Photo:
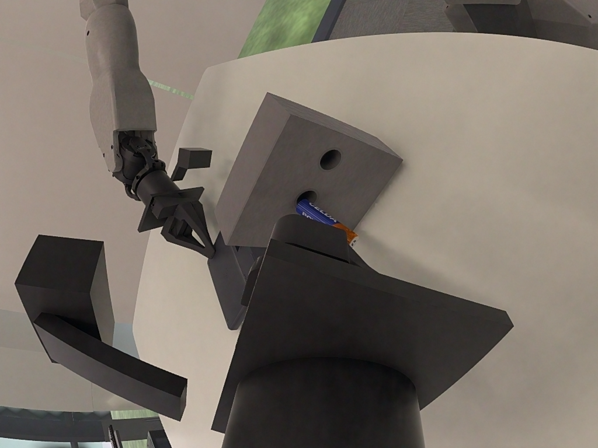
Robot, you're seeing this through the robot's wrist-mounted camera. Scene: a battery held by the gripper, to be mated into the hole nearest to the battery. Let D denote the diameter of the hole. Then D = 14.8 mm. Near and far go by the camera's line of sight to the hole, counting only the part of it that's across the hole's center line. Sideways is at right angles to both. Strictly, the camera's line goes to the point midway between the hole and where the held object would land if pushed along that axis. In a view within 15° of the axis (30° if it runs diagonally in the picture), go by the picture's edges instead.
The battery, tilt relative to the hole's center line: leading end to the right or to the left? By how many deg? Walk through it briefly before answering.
Leading end at (301, 205)
30 mm back along its center line: (336, 230)
If it were straight, that would be at (322, 238)
The difference has a component of 15.7 px to the right
At about 1.71 px/mm, that's 15.7 / 1.71 = 9.2 mm
Its rear end leans asin(9.2 / 30) = 18° that way, so its leading end points to the left
Answer: left, 18°
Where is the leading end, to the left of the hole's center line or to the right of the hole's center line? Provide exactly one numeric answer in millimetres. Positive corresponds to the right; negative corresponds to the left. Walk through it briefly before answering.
Leading end at (301, 205), hole at (306, 199)
Gap along the axis ≈ 3.1 mm
Pushed straight in, it lands at (299, 202)
Its miss has a component of 8.0 px to the left
Scale that way ≈ 1.54 px/mm
Offset = 8.0 / 1.54 = 5.2 mm
Answer: -5.2
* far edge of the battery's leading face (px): (303, 209)
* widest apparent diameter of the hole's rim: 23 px
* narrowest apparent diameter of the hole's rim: 15 px
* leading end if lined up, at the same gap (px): (308, 202)
